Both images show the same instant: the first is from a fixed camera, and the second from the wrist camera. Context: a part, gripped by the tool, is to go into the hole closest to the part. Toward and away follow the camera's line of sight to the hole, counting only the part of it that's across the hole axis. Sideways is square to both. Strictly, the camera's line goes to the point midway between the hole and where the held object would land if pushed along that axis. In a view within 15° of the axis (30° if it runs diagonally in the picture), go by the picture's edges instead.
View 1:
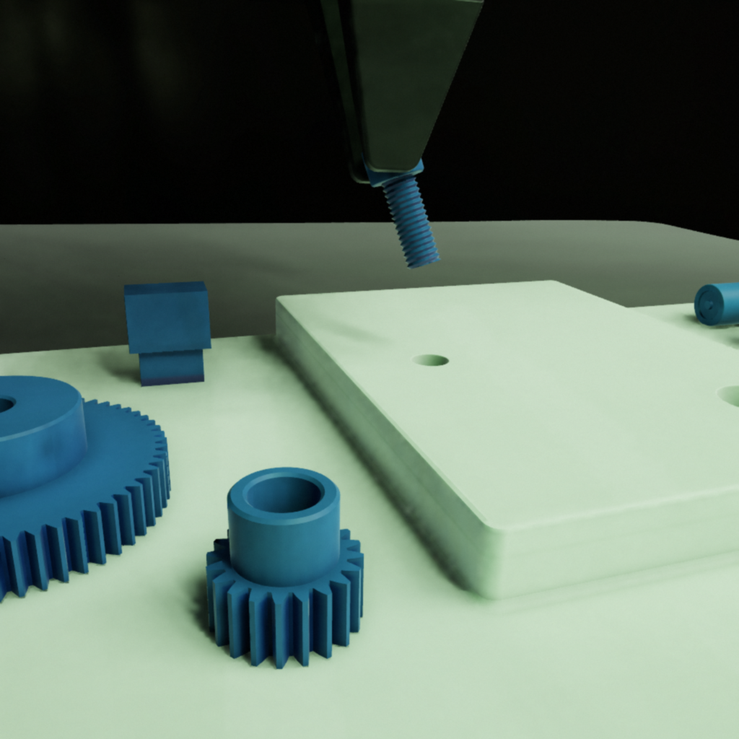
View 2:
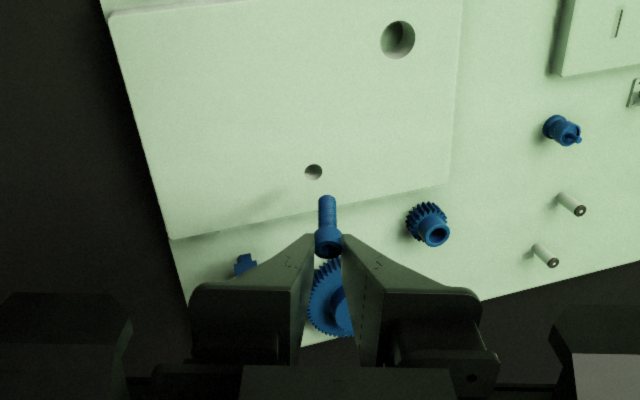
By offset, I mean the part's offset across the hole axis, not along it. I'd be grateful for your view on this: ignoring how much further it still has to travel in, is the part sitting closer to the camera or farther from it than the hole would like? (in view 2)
farther
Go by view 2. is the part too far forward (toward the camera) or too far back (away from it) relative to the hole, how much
too far back, 2.7 mm
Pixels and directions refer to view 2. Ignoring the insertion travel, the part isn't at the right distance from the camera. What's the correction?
Bring it closer to the camera.
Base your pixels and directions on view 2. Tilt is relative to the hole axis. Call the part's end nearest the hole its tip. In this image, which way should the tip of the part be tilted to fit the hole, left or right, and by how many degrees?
Left, 19.3 degrees
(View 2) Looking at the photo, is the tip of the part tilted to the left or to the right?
To the right.
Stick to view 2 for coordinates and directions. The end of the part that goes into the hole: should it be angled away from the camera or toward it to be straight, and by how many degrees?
Away from the camera, 8.6°
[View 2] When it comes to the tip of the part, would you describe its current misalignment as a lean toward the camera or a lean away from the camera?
Toward
